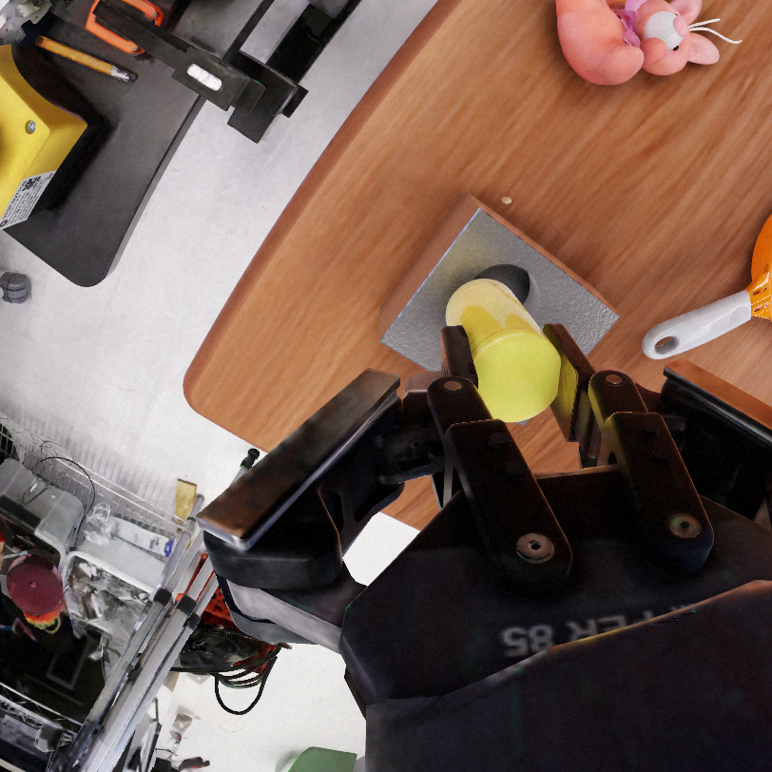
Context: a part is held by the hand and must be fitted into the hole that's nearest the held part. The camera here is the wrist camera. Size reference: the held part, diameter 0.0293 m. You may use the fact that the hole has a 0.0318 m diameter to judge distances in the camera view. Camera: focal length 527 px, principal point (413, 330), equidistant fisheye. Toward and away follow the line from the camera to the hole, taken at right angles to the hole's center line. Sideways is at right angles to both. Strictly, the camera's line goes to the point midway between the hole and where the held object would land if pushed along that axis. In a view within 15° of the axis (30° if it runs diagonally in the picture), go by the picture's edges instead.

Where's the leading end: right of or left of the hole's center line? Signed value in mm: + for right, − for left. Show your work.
Leading end at (482, 314), hole at (502, 301)
Gap along the axis ≈ 7.6 mm
Pushed straight in, it lands at (479, 306)
Its miss has a component of 23.2 px left
Scale that way ≈ 2.44 px/mm
Offset = 23.2 / 2.44 = 9.5 mm
Answer: -9.5
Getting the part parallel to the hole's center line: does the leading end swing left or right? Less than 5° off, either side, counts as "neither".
neither
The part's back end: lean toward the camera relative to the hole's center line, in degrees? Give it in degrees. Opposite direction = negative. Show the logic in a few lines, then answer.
If it were straight, the part would be seen about 26° from end-on
It's seen about 21° from end-on
Its back end leans 26 - 21 = 5° toward the camera, so its leading end points away from the camera
Answer: 5
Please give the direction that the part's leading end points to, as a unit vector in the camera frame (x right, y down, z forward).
[-0.04, -0.35, 0.94]
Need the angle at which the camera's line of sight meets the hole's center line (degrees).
25°
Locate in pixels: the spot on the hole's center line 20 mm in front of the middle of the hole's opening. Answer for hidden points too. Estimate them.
(512, 321)
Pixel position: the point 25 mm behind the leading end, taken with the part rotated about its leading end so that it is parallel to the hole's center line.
(493, 342)
